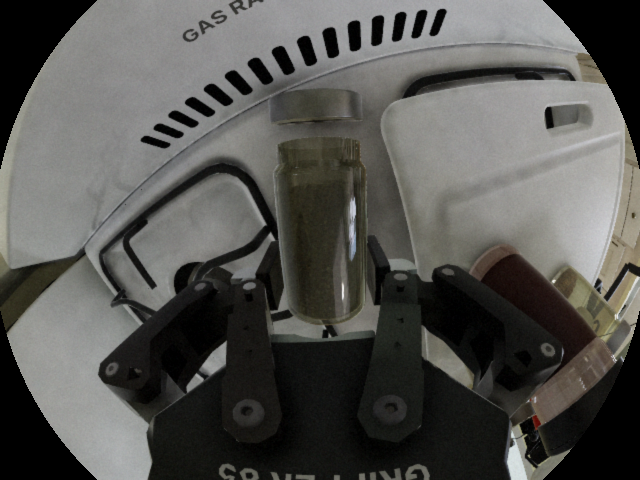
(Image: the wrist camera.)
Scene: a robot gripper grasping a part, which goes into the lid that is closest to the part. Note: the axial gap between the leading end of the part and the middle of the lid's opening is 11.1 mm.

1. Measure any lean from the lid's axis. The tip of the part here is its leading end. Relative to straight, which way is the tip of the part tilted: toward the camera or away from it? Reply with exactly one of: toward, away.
away
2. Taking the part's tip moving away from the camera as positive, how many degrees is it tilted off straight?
12°
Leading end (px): (318, 143)
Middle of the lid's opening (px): (315, 121)
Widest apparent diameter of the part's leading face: 84 px
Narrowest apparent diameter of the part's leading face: 13 px
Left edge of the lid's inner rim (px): (274, 125)
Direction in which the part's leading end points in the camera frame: [-0.05, -0.96, -0.27]
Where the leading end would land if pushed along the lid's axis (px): (316, 121)
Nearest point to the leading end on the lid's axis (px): (317, 143)
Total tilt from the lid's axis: 12°
